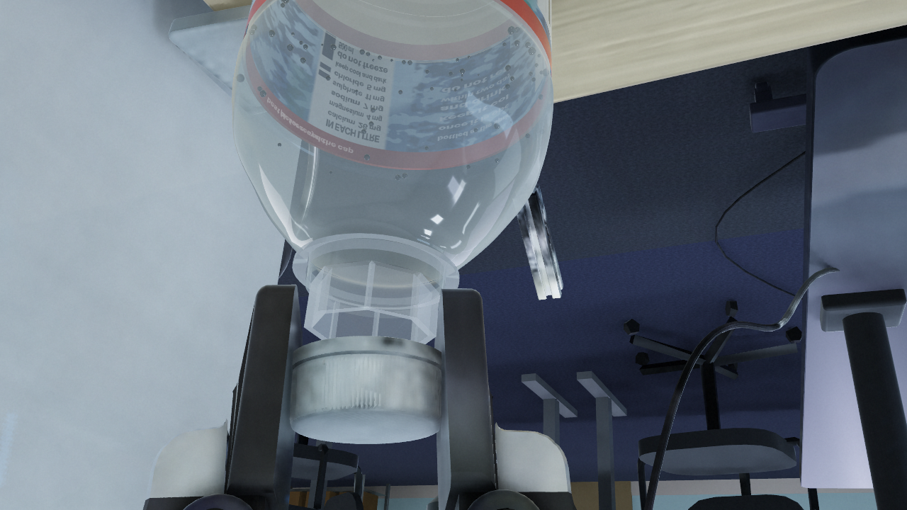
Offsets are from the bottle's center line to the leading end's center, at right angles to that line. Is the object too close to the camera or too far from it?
Too far

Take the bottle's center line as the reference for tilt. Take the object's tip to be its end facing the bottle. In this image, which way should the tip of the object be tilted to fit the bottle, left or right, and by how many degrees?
Right, 4.3 degrees

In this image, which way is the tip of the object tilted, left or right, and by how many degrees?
Left, 4.3 degrees
